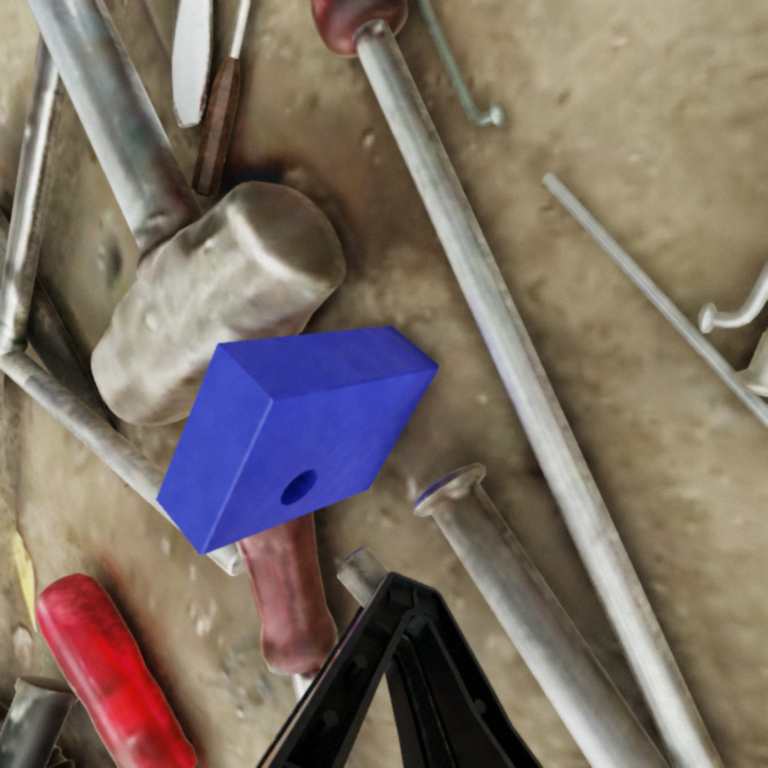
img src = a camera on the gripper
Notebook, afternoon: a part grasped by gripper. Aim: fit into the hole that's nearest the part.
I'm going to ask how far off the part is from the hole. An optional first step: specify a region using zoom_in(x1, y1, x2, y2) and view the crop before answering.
zoom_in(190, 450, 380, 640)
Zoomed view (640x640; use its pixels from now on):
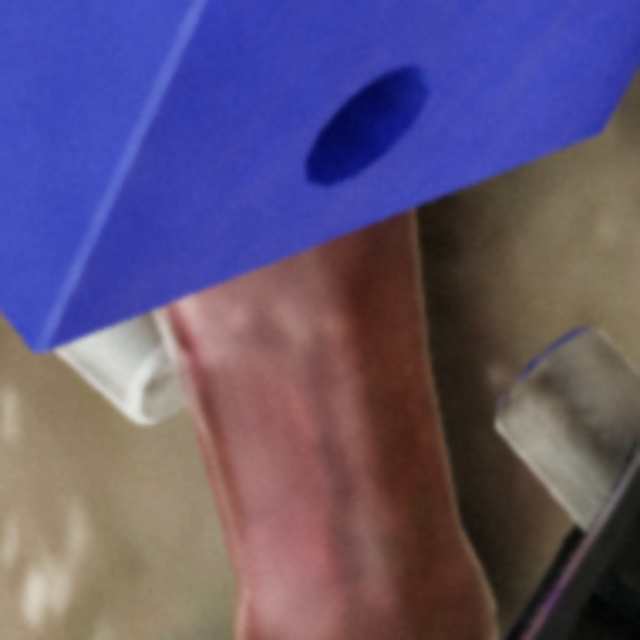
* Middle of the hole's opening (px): (368, 126)
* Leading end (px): (543, 371)
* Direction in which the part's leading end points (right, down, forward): [-0.66, -0.64, 0.39]
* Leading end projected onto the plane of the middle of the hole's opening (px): (350, 162)
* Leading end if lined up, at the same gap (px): (564, 336)
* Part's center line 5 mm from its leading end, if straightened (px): (590, 422)

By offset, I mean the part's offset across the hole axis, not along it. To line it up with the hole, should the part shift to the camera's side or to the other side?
the camera's side

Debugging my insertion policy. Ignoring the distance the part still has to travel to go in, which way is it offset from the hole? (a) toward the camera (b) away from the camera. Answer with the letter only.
b
